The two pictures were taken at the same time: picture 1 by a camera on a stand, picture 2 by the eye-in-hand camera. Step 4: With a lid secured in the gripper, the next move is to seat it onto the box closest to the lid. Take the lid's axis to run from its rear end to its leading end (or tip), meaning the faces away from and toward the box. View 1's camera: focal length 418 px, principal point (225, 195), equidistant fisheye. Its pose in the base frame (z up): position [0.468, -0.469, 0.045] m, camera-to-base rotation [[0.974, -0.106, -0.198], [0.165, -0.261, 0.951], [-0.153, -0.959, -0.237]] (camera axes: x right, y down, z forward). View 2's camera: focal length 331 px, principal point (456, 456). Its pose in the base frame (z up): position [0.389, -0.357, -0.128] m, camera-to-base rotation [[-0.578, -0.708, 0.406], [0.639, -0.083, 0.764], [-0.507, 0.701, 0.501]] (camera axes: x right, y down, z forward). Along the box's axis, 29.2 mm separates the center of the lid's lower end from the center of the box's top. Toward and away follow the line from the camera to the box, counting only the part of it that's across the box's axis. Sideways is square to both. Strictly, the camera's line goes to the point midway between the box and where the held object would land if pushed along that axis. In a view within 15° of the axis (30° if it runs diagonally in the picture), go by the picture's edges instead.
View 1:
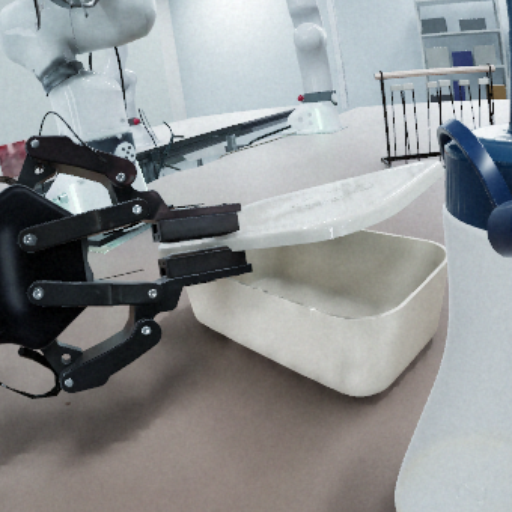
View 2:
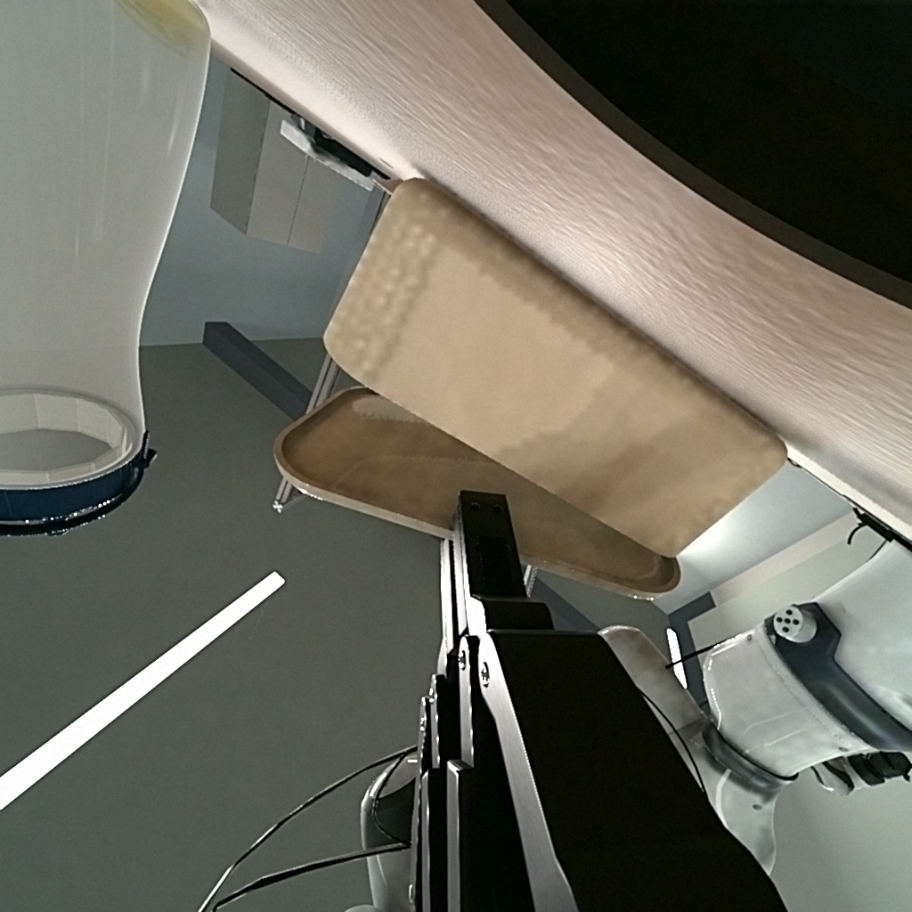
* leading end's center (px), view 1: (288, 217)
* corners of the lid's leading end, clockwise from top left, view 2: (236, 462), (358, 377), (620, 463), (710, 613)

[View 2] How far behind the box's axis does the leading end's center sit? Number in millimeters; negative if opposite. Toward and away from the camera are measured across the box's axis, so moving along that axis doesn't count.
-9.6

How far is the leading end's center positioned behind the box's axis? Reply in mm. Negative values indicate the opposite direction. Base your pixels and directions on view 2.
-9.6
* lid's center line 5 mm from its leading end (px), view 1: (286, 210)
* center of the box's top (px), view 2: (517, 417)
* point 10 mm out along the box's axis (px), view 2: (507, 430)
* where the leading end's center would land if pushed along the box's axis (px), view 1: (293, 257)
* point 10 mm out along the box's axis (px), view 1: (300, 238)
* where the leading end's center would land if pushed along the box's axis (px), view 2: (517, 424)
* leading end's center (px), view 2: (486, 463)

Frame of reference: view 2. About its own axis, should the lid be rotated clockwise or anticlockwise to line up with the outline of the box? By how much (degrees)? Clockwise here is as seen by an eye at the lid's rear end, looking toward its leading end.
clockwise, 3°

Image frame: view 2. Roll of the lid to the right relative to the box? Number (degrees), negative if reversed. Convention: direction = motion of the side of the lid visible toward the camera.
-3
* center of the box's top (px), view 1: (301, 251)
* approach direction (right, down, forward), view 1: [0.15, 0.96, 0.24]

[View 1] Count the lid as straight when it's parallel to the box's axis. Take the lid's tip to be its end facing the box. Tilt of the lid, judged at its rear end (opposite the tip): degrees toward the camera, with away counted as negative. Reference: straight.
-8°

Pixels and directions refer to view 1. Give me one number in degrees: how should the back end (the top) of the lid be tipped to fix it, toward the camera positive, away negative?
+8°
